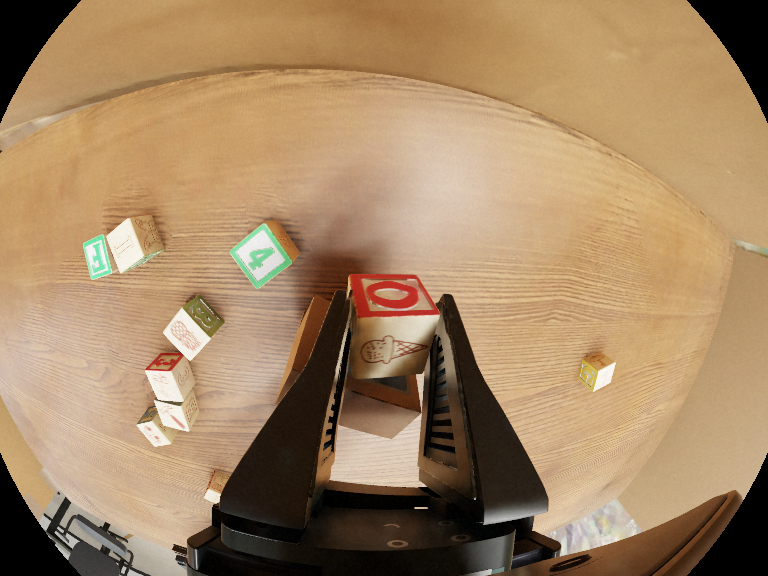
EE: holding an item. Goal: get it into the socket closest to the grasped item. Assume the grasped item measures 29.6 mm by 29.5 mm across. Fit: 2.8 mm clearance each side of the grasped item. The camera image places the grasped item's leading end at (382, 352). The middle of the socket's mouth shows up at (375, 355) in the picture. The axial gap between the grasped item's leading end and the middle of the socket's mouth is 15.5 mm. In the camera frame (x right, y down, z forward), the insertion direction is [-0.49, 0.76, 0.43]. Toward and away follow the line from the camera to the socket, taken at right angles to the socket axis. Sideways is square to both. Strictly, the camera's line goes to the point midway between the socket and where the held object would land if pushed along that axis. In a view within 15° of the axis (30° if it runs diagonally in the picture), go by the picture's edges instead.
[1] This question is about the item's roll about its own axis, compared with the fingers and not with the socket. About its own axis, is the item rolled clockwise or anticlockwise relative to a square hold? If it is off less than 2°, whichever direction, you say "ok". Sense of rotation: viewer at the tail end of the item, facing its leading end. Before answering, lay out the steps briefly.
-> Across its leading end, its midline runs from (348, 353) to (414, 350)
Square in the fingers, that would run from (348, 348) to (415, 354)
So it's rolled about 12° anticlockwise
Answer: Anticlockwise
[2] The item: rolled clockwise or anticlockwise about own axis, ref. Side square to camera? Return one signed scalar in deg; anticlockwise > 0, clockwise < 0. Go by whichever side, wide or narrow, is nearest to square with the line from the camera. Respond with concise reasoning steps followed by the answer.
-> Across its leading end, its midline runs from (348, 353) to (414, 350)
Square to the camera, that would run from (348, 346) to (416, 357)
So it's rolled about 18° anticlockwise
Answer: 18
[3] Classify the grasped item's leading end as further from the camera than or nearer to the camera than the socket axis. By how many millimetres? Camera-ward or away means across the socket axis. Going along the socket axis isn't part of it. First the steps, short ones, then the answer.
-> Leading end at (382, 352), socket at (375, 355)
Gap along the axis ≈ 15.5 mm
Pushed straight in, it lands at (366, 373)
Its miss has a component of 19.9 px nearer to the camera
Scale that way ≈ 1.31 px/mm
Offset = 19.9 / 1.31 = 15.2 mm
Answer: 15.2 mm nearer
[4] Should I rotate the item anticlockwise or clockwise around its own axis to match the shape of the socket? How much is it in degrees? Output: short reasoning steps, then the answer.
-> Across its leading end, its midline runs from (348, 353) to (414, 350)
Matched to the socket, that would run from (348, 349) to (415, 354)
So it's rolled about 10° anticlockwise
Answer: 10° clockwise
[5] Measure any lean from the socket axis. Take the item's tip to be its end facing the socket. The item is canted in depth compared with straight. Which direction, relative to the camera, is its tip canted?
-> Away from the camera
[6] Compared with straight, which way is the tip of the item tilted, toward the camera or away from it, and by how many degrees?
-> Away from the camera, 10°
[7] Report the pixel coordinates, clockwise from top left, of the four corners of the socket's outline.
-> (346, 321), (402, 344), (407, 392), (339, 368)
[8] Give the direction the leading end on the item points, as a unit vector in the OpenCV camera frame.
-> [-0.12, 0.86, 0.50]
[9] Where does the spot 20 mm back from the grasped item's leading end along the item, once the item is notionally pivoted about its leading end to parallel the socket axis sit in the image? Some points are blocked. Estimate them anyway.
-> (406, 319)
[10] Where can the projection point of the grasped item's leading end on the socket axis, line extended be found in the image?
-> (390, 334)
